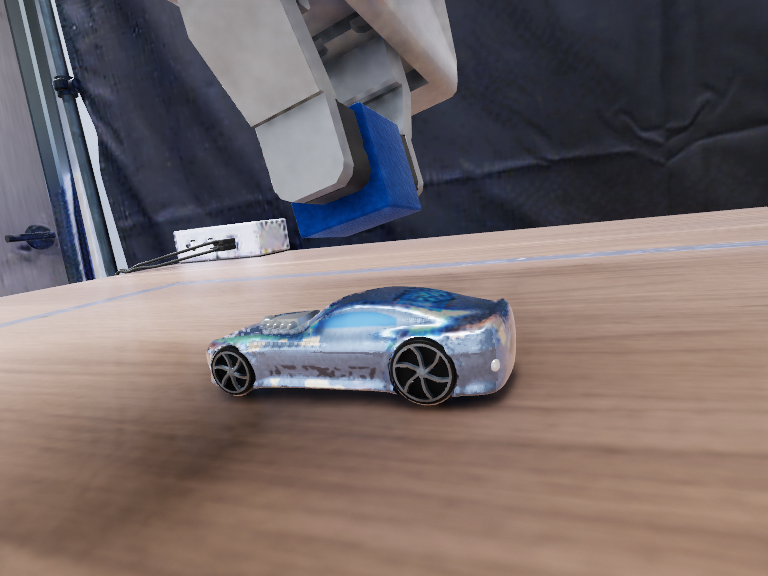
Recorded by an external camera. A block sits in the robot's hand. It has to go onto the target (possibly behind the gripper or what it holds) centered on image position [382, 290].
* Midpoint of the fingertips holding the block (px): (366, 204)
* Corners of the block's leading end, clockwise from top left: (300, 238), (390, 206), (422, 210), (345, 237)
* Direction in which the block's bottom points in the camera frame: [0.28, 0.96, 0.01]
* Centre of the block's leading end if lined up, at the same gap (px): (374, 224)
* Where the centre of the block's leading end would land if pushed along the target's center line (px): (372, 281)
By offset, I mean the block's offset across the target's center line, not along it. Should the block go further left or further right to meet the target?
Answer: right
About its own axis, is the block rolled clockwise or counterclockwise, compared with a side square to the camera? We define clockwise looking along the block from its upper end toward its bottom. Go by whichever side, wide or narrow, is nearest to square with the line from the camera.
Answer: Clockwise
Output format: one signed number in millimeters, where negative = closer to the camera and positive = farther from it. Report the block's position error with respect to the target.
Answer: 16.3
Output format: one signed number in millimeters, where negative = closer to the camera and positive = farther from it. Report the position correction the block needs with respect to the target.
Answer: -16.3
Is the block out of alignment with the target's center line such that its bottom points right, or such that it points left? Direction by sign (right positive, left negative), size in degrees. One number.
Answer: 9.4
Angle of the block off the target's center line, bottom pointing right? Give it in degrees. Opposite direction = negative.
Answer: 9.4
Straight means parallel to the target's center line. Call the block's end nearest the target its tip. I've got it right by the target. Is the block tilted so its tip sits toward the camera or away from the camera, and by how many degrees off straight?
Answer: Tip toward the camera, 9.0°
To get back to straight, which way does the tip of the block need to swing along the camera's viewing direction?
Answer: Away from the camera
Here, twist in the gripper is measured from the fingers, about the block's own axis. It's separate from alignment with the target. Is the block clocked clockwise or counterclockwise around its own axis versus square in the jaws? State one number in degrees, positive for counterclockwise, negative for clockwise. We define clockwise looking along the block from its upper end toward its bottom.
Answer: 0.6
